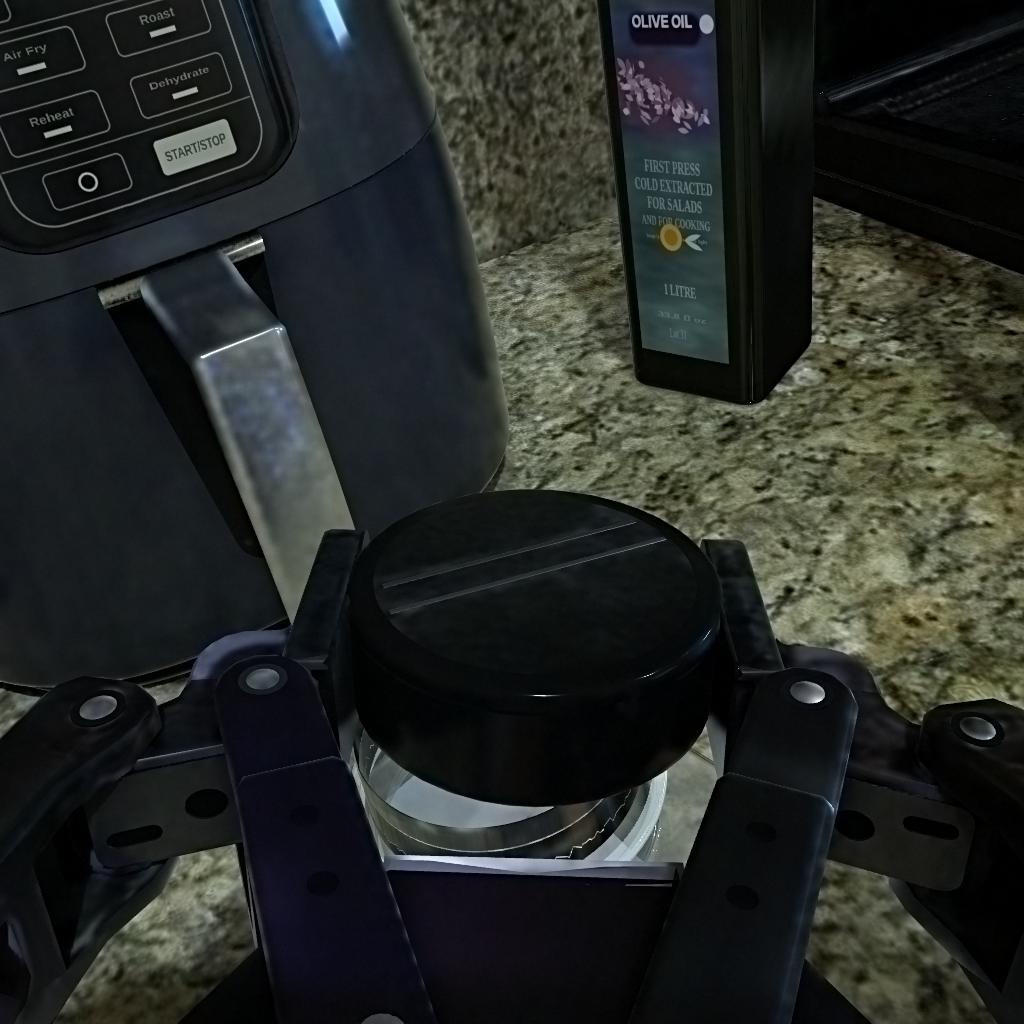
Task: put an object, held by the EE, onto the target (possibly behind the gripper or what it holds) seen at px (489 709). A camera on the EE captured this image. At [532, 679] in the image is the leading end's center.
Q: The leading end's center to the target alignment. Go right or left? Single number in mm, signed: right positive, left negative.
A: -7.7
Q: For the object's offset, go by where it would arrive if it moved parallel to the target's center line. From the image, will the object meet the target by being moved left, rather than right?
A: Yes
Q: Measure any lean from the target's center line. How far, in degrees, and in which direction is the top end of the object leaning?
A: 11° to the right
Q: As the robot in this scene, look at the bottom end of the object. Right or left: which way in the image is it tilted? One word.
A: left
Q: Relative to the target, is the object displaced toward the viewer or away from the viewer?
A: Toward the viewer
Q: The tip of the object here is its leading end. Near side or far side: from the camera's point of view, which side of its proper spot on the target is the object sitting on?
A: Near side
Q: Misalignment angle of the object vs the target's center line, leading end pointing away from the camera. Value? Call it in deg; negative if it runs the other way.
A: -6
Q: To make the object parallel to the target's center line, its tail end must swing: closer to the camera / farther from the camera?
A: Closer
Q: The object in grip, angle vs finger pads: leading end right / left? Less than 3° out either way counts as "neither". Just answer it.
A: neither
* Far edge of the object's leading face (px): [503, 583]
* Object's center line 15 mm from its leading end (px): [534, 599]
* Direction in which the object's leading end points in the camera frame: [-0.01, 0.87, 0.49]
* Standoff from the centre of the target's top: 10.3 mm
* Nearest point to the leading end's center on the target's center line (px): [478, 666]
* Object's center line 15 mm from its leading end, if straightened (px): [517, 609]
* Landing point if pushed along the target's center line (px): [541, 723]
